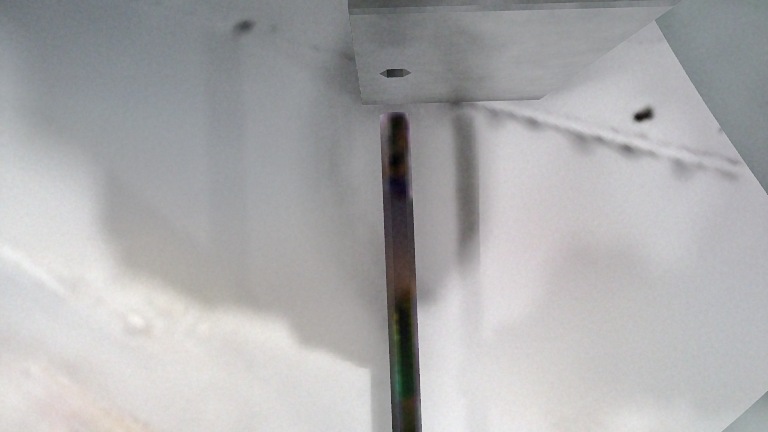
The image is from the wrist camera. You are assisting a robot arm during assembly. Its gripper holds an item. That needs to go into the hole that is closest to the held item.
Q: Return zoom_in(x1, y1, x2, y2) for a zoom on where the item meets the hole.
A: zoom_in(220, 10, 540, 330)
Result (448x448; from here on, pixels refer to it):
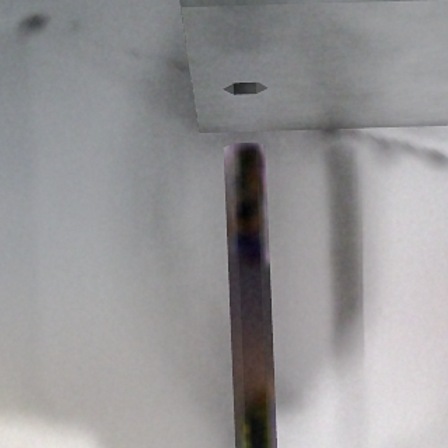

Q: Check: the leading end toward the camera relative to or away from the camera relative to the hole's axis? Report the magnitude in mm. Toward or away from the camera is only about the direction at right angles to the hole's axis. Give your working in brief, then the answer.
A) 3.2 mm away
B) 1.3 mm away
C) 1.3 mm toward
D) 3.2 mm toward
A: Leading end at [244, 146], hole at [245, 88]
Gap along the axis ≈ 8.3 mm
Pushed straight in, it lands at [242, 81]
Its miss has a component of 7.2 px toward the camera
Scale that way ≈ 2.22 px/mm
Offset = 7.2 / 2.22 = 3.2 mm
So: D
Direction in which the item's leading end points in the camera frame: [-0.04, -1.00, 0.00]
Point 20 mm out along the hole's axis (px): [250, 238]
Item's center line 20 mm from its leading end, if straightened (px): [249, 301]
